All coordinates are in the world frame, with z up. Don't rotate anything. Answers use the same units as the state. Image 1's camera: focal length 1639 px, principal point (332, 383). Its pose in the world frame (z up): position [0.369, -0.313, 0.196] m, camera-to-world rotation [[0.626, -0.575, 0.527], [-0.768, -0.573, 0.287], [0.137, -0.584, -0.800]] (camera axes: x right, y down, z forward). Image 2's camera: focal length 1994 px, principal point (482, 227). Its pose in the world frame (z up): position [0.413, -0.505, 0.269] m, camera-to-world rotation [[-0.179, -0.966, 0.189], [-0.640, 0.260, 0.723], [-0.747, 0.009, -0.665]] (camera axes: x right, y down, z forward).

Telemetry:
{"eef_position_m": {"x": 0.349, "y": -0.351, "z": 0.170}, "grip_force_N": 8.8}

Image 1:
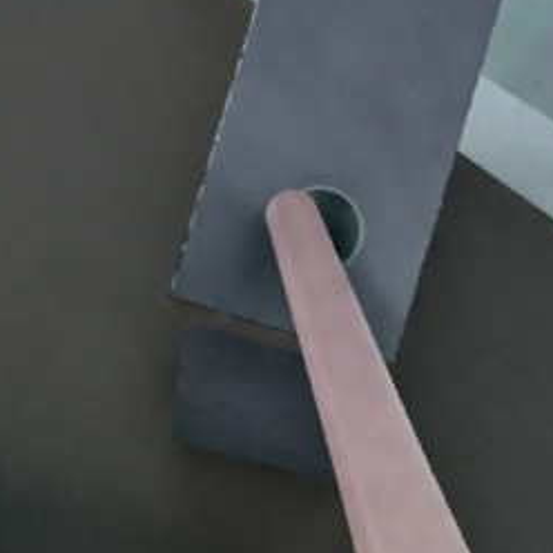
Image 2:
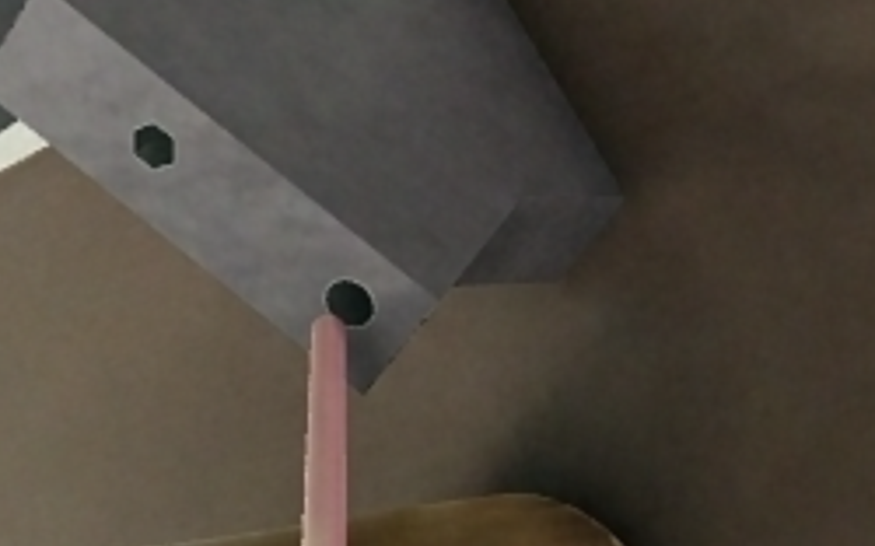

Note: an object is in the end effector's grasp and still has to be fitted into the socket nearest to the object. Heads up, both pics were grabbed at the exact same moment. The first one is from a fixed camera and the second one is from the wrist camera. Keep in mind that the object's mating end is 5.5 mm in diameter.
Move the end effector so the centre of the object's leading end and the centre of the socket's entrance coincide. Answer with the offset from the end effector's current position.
{"x": 0.003, "y": -0.002, "z": -0.003}
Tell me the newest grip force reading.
8.8 N
